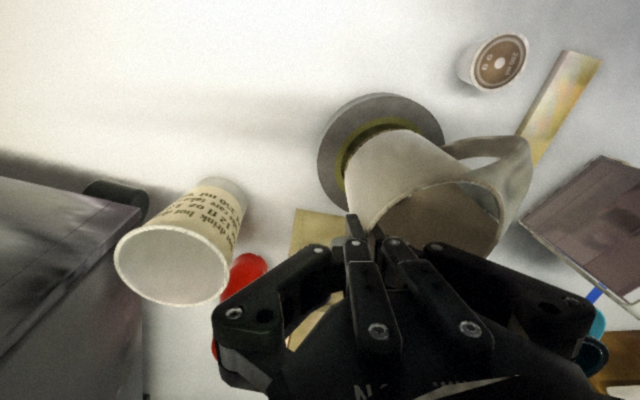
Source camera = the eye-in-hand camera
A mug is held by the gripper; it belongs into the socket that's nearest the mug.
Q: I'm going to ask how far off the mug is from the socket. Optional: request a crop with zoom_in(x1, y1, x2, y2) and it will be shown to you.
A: zoom_in(310, 60, 500, 250)
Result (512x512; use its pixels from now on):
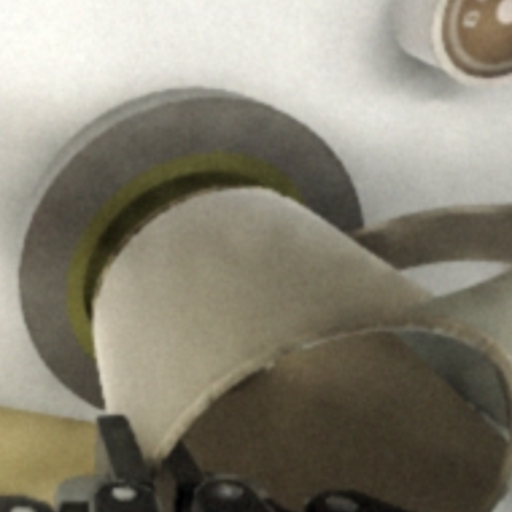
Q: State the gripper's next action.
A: Move the mug 3.0 mm right and 5.5 mm toward the bottom of the picture. Then guide it straight in.
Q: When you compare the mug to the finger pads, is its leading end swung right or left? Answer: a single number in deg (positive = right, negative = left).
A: 0
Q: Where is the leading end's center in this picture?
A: [208, 303]
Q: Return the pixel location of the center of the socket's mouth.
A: [191, 280]
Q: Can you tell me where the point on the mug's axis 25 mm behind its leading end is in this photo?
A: [229, 336]
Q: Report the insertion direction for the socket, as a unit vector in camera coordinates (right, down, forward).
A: [-0.03, -0.49, 0.87]
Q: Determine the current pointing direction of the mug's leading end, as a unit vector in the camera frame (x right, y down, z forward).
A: [-0.04, -0.51, 0.86]
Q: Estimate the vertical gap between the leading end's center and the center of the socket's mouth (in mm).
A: 34.8 mm
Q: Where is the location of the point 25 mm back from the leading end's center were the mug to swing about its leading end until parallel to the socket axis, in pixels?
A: [228, 334]
